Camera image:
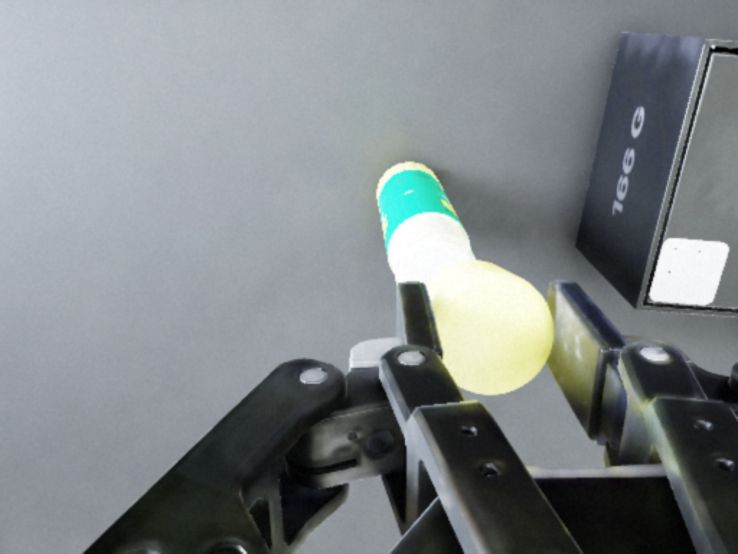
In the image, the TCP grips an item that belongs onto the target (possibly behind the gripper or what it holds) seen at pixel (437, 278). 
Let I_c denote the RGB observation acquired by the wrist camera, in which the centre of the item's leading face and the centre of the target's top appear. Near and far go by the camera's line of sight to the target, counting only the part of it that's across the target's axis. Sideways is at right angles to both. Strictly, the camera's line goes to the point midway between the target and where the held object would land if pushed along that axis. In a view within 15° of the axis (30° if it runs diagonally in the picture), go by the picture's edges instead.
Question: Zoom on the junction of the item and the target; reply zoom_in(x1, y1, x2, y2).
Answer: zoom_in(310, 160, 560, 410)
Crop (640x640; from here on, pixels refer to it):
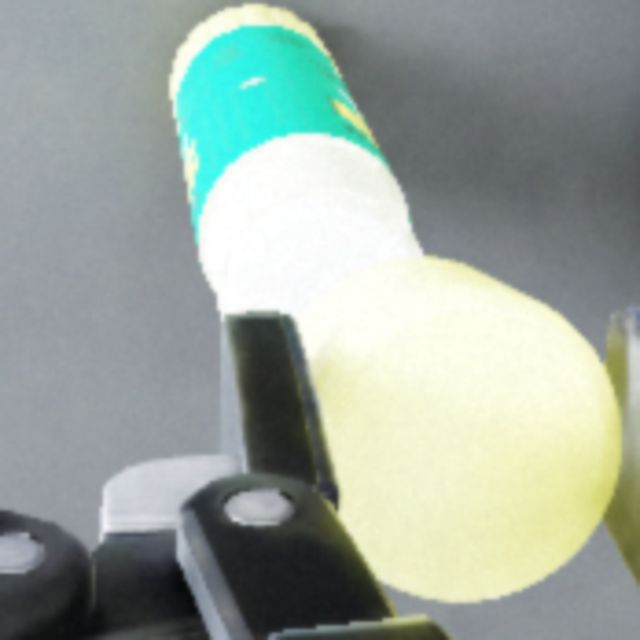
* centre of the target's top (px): (326, 302)
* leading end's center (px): (413, 395)
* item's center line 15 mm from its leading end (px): (438, 420)
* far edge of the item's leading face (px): (463, 521)
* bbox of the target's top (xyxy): [228, 208, 425, 392]
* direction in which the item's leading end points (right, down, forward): [-0.02, -0.11, 0.99]
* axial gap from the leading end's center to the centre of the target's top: 2.9 cm
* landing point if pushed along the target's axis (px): (373, 300)
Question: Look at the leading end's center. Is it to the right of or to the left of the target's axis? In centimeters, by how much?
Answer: 0.6 cm right
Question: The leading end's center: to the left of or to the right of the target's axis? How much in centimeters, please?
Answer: 0.6 cm right
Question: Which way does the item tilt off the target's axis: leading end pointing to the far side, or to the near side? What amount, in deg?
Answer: 14° to the far side
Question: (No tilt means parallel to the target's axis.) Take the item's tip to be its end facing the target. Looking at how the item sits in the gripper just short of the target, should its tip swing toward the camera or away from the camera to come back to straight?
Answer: Its tip should swing 14° toward the camera.
